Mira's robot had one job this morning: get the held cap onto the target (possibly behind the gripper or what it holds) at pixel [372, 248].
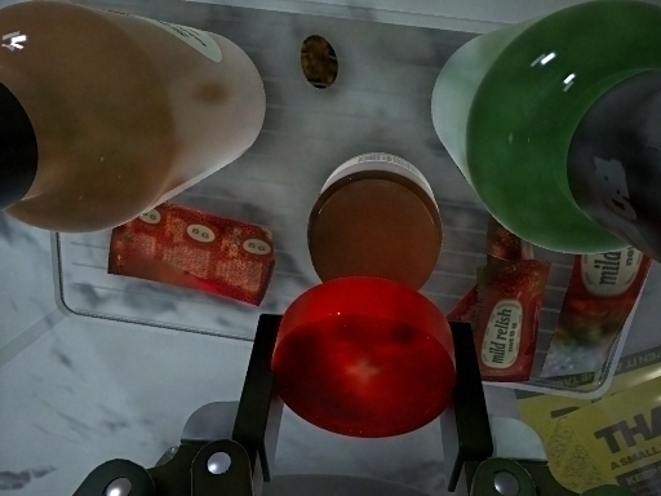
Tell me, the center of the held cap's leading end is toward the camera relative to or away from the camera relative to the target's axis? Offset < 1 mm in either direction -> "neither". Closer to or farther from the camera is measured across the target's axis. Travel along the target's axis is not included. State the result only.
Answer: away
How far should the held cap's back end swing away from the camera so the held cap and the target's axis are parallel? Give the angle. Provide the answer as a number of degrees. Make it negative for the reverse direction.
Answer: -16
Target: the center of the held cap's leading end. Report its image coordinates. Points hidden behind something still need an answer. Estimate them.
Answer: (364, 344)
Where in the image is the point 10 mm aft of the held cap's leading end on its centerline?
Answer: (362, 374)
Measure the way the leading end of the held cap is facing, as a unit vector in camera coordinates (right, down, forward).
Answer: [0.11, -0.57, 0.81]
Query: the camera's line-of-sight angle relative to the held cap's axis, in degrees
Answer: 45 degrees
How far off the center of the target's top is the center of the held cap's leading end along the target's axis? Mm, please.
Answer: 34 mm
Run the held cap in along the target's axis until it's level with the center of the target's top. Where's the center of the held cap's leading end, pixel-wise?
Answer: (369, 290)
